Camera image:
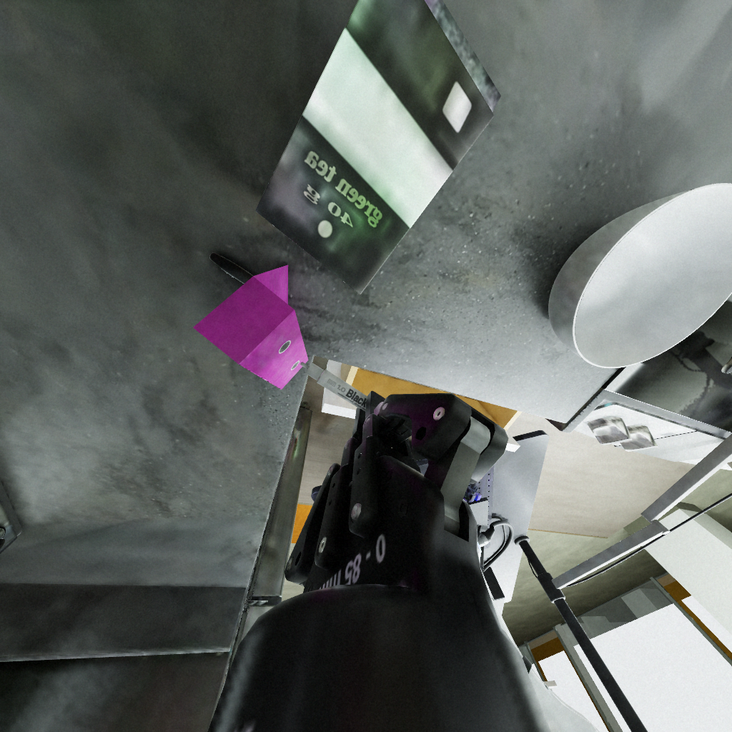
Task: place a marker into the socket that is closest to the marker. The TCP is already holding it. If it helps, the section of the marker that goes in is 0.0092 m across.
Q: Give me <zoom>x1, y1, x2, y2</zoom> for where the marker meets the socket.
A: <zoom>240, 300, 350, 410</zoom>
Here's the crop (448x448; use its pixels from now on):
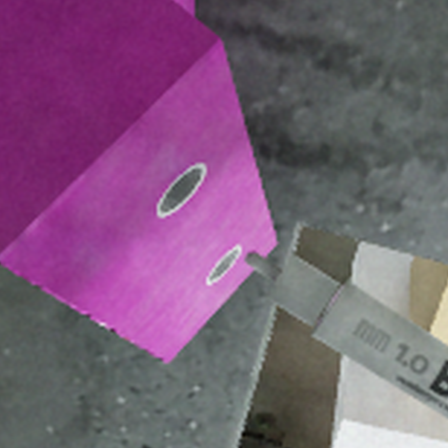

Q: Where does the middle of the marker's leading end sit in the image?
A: (245, 254)

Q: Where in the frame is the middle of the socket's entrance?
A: (181, 190)

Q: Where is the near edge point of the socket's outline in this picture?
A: (174, 184)

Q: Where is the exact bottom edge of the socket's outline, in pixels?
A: (161, 212)

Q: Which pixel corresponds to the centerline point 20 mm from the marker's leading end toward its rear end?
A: (339, 314)

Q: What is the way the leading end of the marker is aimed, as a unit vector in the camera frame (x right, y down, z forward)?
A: [-0.82, -0.55, -0.19]

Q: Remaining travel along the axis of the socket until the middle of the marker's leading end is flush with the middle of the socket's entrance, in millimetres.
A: 19 mm

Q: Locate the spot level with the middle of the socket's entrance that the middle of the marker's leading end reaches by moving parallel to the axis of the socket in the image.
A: (164, 188)

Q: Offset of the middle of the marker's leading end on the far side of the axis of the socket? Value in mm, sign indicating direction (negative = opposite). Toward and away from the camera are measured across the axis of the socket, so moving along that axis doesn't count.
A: -8

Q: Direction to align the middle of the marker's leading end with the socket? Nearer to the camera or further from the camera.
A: Further

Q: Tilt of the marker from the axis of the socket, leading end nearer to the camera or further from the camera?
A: Nearer

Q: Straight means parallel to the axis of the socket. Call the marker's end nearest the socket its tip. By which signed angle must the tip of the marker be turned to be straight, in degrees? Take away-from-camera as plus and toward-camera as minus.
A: +9°

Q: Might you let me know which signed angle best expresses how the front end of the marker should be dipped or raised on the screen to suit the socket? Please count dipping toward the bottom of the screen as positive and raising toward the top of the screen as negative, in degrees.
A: -7°

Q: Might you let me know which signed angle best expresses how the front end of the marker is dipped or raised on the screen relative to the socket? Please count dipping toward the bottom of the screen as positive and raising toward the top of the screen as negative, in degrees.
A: +7°
